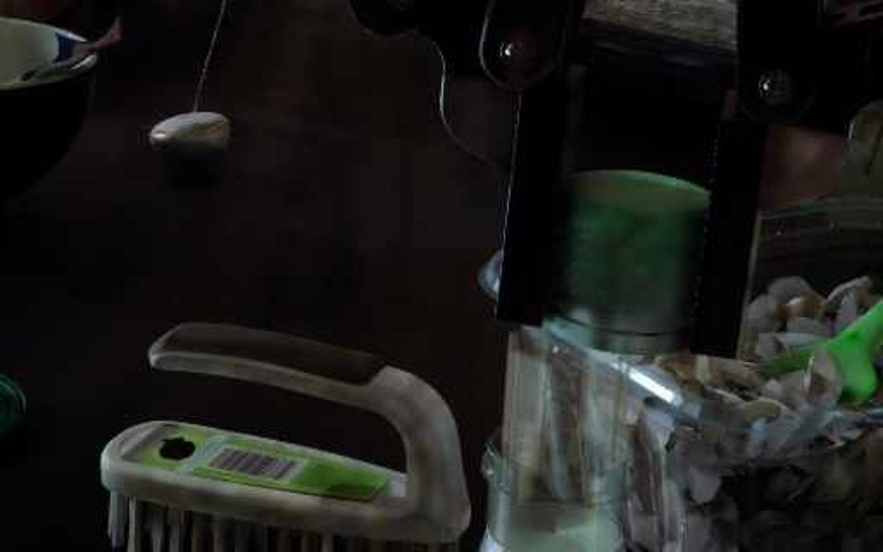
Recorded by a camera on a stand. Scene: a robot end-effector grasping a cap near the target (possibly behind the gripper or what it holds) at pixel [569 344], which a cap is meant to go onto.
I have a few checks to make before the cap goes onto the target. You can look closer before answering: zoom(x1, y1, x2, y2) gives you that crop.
zoom(320, 110, 720, 510)
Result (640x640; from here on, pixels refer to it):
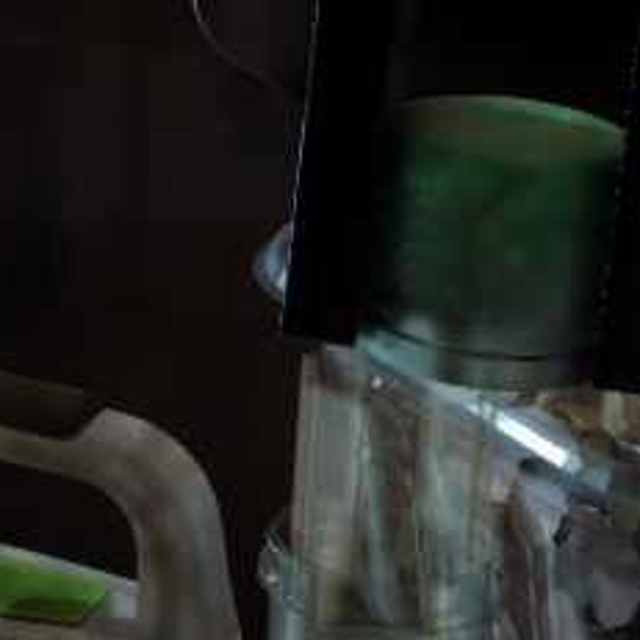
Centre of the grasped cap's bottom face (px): (484, 347)
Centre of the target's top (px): (399, 374)
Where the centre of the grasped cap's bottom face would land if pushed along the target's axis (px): (481, 375)
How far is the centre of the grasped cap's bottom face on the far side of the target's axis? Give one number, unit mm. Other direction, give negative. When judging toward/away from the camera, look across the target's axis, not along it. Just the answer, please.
+1.6
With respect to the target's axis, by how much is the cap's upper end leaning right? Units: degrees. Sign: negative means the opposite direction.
+2
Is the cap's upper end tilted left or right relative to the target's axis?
Right
